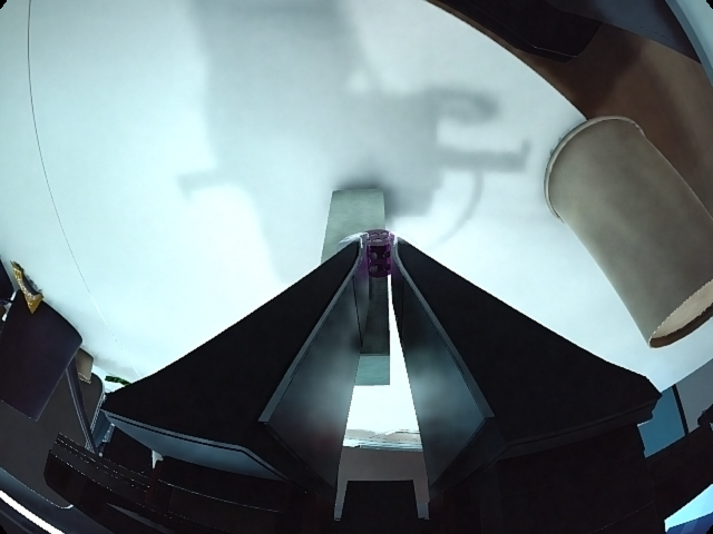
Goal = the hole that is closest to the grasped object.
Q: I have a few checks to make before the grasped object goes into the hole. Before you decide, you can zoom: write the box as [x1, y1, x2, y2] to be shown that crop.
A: [300, 190, 480, 370]
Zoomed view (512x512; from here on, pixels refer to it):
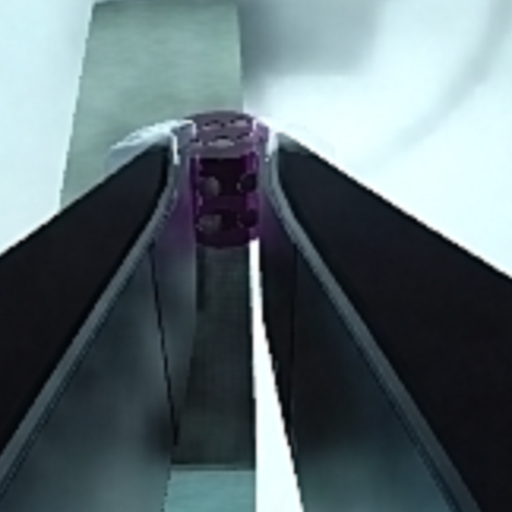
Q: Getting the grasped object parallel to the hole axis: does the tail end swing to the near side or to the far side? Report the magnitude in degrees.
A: 14 degrees to the near side
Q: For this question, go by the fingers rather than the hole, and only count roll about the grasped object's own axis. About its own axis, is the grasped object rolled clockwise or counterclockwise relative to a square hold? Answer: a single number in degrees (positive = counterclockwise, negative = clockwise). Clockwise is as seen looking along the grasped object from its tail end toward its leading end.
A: 10
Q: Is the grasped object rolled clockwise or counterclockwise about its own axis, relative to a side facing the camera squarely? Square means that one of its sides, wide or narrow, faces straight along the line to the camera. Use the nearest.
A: counterclockwise
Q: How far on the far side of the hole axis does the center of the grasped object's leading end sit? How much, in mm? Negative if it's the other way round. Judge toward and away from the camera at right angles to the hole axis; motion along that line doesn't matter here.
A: 2
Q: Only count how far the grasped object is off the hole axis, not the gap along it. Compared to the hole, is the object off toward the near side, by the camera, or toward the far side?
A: Toward the far side, 2 mm.
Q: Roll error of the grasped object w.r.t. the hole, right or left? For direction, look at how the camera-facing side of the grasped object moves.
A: right
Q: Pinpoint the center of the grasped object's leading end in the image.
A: (222, 220)
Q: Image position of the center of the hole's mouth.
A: (150, 266)
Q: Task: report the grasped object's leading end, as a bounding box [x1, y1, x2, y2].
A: [167, 189, 281, 254]
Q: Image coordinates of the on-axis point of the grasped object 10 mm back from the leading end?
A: (219, 147)
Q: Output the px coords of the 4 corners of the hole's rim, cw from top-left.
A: (99, 226), (206, 222), (206, 310), (89, 313)
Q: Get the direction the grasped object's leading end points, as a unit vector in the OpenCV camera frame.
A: [0.07, 0.84, 0.54]
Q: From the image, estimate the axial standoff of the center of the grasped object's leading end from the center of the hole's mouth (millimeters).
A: 5
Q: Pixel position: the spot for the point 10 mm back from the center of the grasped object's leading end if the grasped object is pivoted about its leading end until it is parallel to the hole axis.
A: (219, 160)
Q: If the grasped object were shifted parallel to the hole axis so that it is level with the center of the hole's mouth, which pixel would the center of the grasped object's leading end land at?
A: (223, 246)
